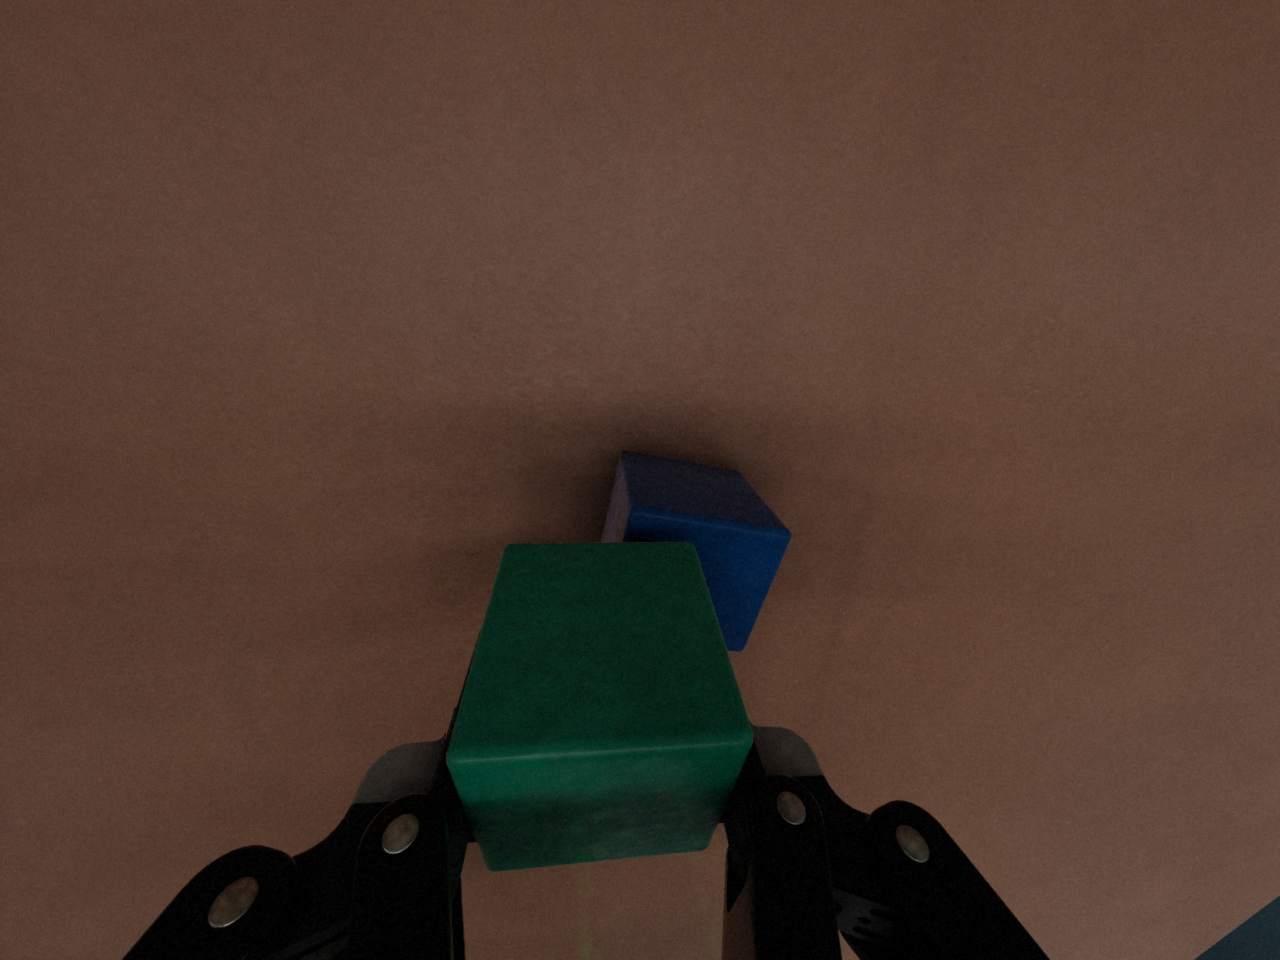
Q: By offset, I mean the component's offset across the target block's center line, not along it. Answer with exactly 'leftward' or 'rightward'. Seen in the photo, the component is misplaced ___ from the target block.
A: leftward
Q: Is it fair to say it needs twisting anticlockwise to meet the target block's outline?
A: No
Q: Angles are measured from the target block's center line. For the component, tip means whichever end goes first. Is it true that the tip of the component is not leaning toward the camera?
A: No
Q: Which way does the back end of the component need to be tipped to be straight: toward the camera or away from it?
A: The back end needs to be tipped toward the camera.
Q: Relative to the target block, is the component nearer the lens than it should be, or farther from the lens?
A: Nearer
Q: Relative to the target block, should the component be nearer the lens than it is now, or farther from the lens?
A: Farther
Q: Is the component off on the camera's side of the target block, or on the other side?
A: the camera's side
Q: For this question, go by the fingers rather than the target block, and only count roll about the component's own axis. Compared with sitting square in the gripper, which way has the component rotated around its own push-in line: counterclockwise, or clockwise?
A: It has rotated counterclockwise, by 3 degrees.
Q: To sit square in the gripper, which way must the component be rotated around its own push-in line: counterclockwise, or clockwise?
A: It must be rotated clockwise, by 3 degrees.
